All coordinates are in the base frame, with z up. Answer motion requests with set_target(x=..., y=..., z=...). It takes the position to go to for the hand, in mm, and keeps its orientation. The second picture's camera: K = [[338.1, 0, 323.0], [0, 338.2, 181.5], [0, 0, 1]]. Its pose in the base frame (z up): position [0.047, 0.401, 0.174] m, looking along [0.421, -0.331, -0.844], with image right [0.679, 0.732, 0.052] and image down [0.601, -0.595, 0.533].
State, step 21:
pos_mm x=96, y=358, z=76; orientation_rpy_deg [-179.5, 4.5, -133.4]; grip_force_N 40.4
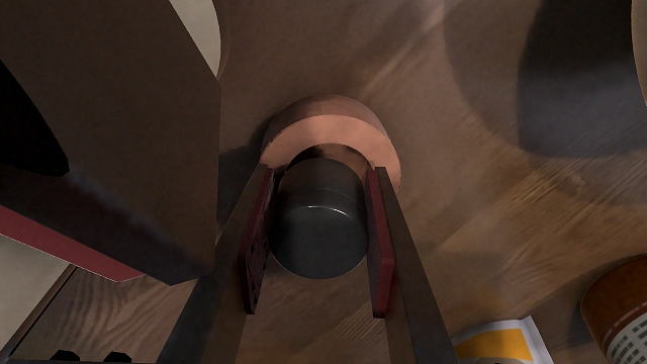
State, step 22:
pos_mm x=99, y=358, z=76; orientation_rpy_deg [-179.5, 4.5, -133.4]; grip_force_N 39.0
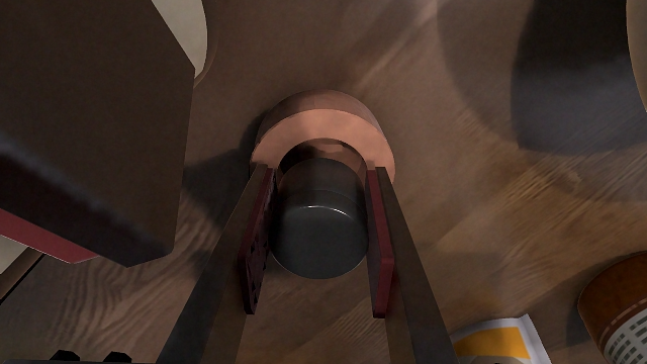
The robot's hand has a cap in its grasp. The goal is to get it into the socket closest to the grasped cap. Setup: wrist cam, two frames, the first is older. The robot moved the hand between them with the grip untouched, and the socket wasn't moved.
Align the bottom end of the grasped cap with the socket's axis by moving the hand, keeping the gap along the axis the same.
set_target(x=96, y=361, z=76)
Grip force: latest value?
39.0 N
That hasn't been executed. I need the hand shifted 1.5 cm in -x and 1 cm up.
set_target(x=84, y=358, z=86)
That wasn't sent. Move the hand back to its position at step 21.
set_target(x=96, y=358, z=76)
